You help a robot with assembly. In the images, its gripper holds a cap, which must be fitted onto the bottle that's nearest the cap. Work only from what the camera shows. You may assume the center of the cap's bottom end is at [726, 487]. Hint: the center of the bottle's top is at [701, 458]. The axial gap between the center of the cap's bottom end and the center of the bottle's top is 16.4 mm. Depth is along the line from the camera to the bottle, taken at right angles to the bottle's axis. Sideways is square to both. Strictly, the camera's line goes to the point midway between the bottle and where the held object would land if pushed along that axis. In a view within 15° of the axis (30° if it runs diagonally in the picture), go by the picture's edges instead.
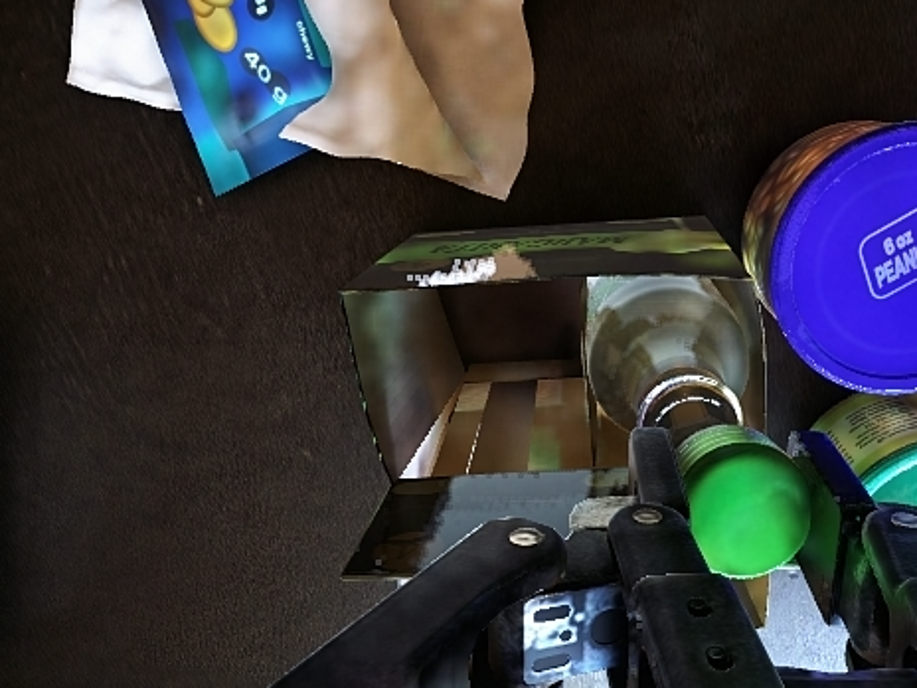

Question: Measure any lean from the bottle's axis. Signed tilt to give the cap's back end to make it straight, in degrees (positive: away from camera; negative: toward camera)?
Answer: +12°

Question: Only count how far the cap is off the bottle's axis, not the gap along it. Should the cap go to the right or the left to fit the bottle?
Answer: It should go to the left.

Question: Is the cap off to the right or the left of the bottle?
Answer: It's off to the right.

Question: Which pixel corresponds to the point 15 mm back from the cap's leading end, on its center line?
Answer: [740, 507]

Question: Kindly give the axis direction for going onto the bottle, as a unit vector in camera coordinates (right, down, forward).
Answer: [-0.02, -0.34, 0.94]

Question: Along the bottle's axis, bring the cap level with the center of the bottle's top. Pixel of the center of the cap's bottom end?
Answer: [713, 453]

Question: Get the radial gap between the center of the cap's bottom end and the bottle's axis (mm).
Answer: 2.8 mm
